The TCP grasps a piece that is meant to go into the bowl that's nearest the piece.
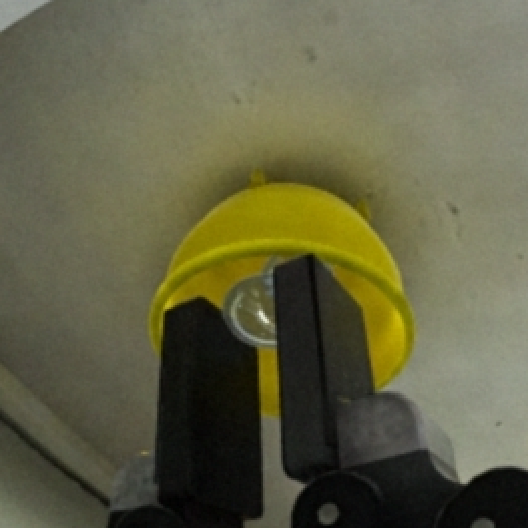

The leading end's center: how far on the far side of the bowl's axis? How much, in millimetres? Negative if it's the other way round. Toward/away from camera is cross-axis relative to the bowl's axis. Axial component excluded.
-20
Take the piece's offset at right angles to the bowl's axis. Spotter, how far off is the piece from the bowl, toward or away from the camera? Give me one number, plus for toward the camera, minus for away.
+20 mm
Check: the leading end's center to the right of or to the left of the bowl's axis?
left
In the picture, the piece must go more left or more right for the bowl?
More right
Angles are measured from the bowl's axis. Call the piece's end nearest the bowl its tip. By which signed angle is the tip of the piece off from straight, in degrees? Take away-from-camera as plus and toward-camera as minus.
-6.5°
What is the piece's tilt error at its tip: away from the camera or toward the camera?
The tip is off by 6.5° toward the camera.
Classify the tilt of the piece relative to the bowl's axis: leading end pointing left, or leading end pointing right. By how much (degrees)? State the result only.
4.0° left
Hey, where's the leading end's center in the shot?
[274, 297]
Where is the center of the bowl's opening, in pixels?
[281, 347]
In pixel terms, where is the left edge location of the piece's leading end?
[225, 296]
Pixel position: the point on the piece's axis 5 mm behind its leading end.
[275, 318]
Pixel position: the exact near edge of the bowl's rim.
[287, 257]
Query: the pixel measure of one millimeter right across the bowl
4.6
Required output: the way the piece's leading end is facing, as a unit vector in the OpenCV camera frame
[-0.02, -0.67, 0.74]
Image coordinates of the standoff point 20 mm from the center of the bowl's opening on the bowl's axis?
[276, 424]
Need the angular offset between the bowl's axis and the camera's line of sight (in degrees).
51.6
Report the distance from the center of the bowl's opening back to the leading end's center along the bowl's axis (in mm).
3
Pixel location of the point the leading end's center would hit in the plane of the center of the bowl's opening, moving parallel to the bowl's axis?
[275, 284]
